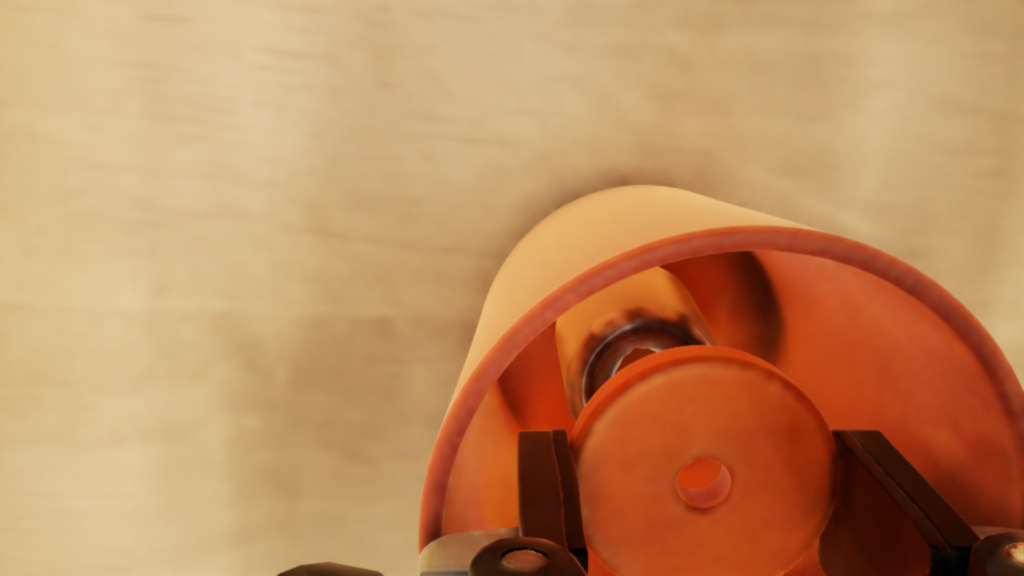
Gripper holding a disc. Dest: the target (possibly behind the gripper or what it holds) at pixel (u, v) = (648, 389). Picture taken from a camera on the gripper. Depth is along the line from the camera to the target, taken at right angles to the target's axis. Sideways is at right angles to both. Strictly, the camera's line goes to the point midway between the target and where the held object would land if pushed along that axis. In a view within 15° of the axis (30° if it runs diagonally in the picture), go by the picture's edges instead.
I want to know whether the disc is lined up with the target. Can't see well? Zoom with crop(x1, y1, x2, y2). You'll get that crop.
crop(470, 106, 940, 576)
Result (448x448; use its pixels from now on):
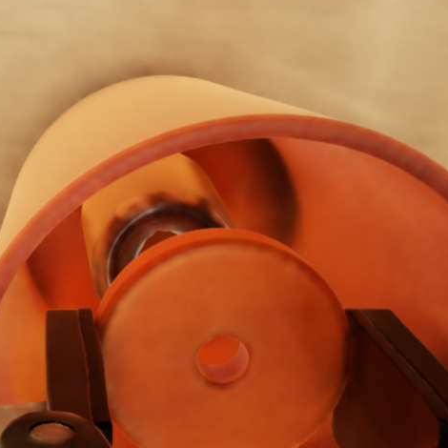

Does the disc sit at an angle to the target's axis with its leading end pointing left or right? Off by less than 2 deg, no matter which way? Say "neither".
neither

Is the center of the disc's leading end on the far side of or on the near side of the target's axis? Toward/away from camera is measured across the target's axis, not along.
Far side

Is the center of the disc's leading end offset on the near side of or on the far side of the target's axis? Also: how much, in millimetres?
Far side, 2 mm

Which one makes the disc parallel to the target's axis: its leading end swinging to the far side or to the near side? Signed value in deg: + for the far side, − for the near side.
-1.0

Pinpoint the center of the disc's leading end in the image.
(214, 340)

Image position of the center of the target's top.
(169, 270)

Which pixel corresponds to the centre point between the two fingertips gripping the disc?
(212, 368)

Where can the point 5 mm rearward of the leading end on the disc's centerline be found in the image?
(220, 354)

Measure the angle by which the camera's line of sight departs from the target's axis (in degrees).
22.4 deg

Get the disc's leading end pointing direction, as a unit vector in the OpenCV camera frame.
[-0.04, -0.25, 0.97]

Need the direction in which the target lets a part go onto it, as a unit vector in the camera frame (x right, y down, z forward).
[-0.03, -0.27, 0.96]

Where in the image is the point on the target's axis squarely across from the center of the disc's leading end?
(195, 334)

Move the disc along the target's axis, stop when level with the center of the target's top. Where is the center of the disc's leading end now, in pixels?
(186, 275)
